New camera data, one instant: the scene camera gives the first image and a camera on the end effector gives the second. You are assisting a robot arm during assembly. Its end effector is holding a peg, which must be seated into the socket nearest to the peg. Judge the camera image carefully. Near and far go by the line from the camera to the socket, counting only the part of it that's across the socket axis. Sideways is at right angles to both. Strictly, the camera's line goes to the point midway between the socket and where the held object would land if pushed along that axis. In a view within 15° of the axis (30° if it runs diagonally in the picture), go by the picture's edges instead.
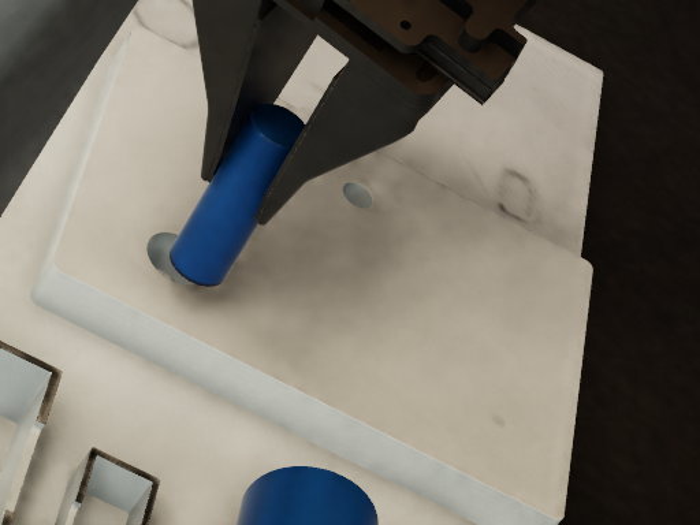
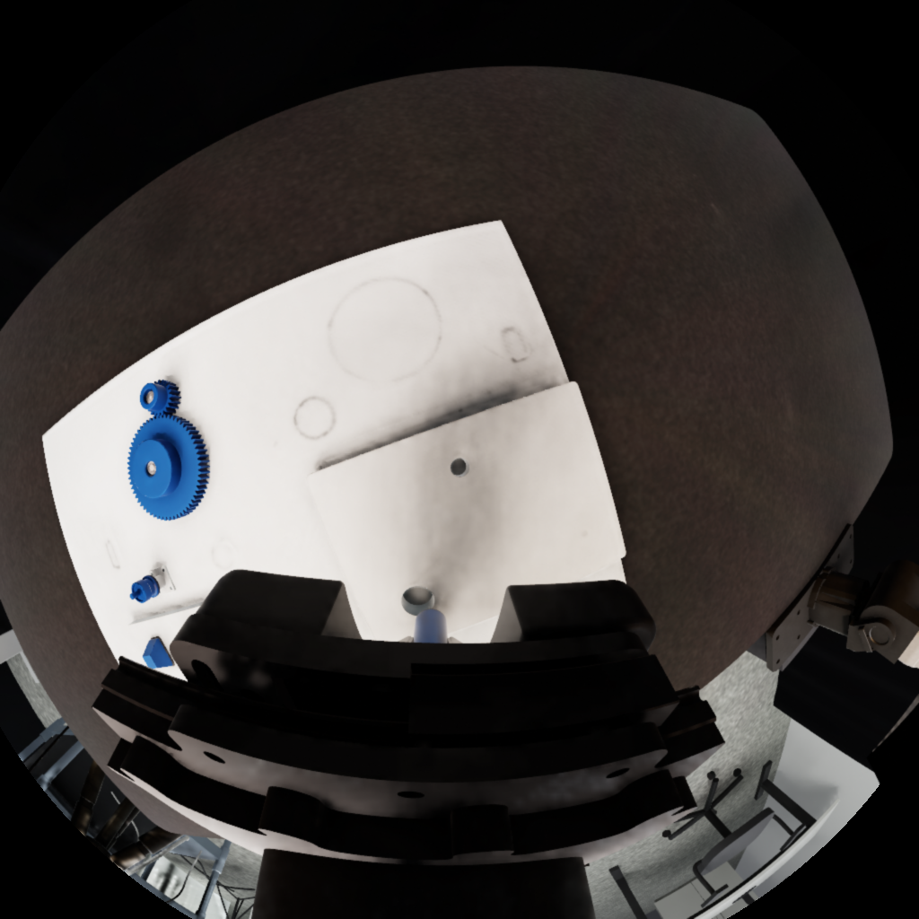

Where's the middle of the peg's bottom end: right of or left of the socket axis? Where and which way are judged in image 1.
right
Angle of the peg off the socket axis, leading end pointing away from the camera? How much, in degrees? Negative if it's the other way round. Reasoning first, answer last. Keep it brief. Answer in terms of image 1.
Leading end at [197, 264]
50 mm back along its center line: [280, 126]
If it were straight, that would be at [288, 135]
The difference has a component of 3.8 px away from the camera
At about 2.48 px/mm, that's 3.8 / 2.48 = 1.5 mm
Its back end leans asin(1.5 / 50) = 2° that way, so its leading end points towards the camera
So: -2
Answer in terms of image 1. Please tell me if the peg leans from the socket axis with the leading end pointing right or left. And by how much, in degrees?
right, 3 degrees
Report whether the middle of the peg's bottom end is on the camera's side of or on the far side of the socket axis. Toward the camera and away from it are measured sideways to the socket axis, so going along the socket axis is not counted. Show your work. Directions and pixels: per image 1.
Image 1: leading end at [197, 264], socket at [177, 258]
Image 2: leading end at [430, 622], socket at [418, 601]
Let g be the gap along the axis, d the offset away from image 1's camera, and s the offset to the right in image 1
s ≈ 5.1 mm
In image 1 it looks 1.5 mm out along the axis: 0.76 g + 0.65 d = 1.5
In image 2 it looks 11.2 mm out along the axis: 0.4 g - 0.91 d - 0.11 s = 11.2
Solving: g = 9.5 mm, d = -8.8 mm
So: camera's side
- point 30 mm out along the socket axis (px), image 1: [229, 183]
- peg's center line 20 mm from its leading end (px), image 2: [430, 640]
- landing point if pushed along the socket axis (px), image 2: [430, 614]
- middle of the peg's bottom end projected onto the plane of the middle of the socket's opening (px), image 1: [181, 287]
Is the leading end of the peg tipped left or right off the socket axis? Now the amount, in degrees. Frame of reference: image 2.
right, 4 degrees
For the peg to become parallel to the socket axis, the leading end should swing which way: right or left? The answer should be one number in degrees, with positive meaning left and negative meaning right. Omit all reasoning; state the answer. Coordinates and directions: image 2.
+4
